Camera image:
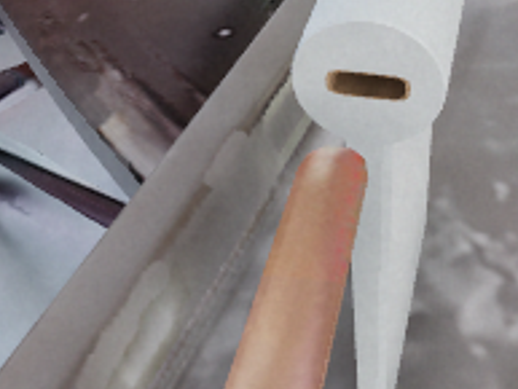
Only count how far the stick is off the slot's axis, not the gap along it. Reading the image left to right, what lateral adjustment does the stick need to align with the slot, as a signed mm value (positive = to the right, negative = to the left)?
+0.8 mm
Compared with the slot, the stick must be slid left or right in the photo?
Right
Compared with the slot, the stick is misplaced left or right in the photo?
Left
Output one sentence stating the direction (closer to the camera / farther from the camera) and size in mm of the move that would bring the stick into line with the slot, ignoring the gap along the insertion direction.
Move it 3.4 mm closer to the camera.
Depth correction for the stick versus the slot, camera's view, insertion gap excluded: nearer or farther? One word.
nearer
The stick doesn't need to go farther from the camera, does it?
No, it doesn't.
